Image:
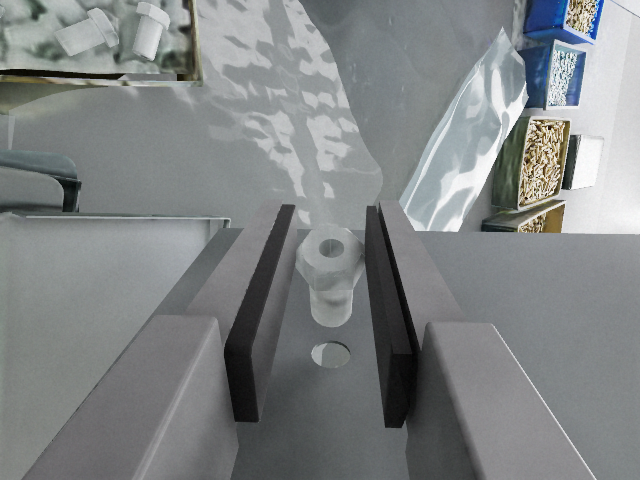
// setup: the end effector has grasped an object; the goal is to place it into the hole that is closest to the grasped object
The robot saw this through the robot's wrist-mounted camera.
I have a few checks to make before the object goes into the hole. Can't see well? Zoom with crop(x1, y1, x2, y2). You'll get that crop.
crop(260, 200, 480, 420)
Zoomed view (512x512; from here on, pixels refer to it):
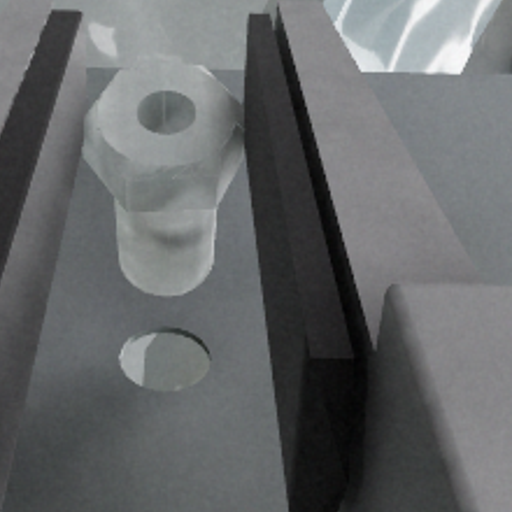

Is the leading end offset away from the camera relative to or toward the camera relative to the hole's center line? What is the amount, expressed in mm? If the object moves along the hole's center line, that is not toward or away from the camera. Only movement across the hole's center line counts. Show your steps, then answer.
Leading end at (165, 258), hole at (165, 358)
Gap along the axis ≈ 15.3 mm
Pushed straight in, it lands at (165, 359)
Its miss has a component of 1.3 px toward the camera
Scale that way ≈ 5.67 px/mm
Offset = 1.3 / 5.67 = 0.2 mm
So: 0.2 mm toward

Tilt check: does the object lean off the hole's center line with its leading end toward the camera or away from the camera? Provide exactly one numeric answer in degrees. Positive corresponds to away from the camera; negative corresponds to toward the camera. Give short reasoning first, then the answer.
If it were straight, the object would be seen about 54° from end-on
It's seen about 33° from end-on
Its back end leans 54 - 33 = 21° toward the camera, so its leading end points away from the camera
So: 21
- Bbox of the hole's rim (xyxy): [119, 327, 210, 391]
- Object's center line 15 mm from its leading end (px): (166, 177)
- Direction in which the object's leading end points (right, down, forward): [0.02, 0.70, 0.71]
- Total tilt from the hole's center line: 21 degrees
